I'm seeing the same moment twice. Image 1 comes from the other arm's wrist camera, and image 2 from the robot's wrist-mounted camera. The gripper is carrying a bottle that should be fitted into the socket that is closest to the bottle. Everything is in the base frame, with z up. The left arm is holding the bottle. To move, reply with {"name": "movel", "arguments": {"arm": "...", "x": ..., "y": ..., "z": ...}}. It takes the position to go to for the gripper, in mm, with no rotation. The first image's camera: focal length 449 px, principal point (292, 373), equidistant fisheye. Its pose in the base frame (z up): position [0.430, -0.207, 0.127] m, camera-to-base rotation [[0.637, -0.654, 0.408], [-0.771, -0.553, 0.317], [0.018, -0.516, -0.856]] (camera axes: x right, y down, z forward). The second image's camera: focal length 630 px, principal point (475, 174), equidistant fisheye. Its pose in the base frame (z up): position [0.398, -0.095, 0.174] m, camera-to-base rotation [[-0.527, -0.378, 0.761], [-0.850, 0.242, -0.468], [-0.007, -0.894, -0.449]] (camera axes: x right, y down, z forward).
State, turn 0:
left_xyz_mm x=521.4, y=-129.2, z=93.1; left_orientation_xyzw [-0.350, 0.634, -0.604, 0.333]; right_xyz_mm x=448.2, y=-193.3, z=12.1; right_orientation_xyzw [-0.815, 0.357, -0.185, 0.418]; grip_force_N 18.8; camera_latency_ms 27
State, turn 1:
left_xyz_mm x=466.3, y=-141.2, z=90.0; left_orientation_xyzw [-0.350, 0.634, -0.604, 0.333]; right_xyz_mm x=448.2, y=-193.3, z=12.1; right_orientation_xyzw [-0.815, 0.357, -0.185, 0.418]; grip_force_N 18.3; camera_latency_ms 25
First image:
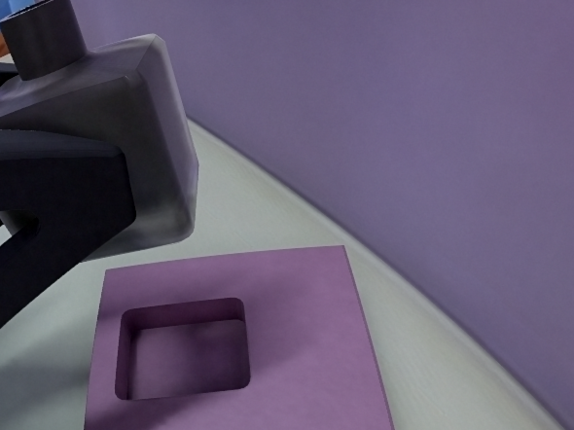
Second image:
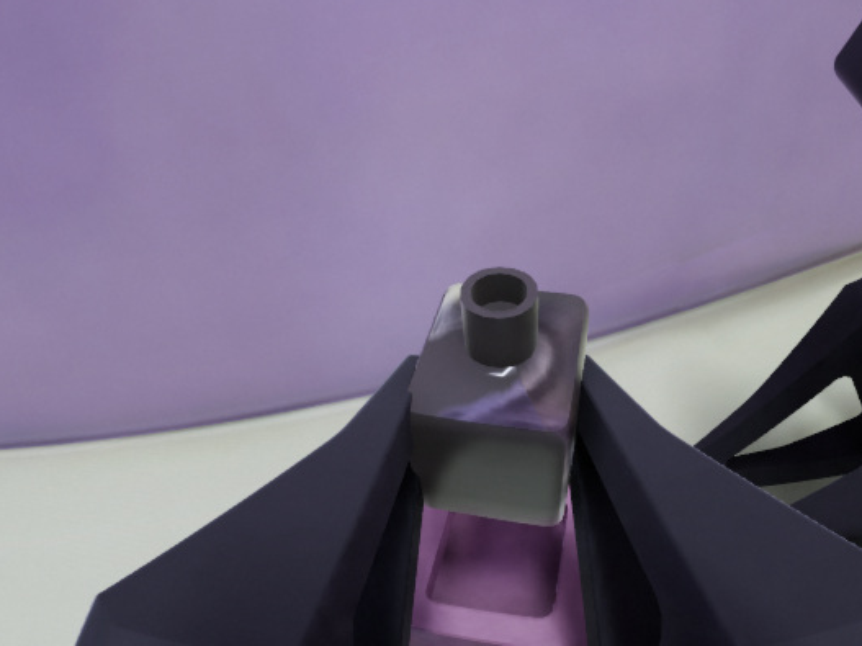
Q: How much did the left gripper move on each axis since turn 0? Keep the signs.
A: x=-55.1, y=-12.0, z=-3.1
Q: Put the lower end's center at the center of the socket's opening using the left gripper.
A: {"name": "movel", "arguments": {"arm": "left", "x": 469.6, "y": -143.6, "z": 43.5}}
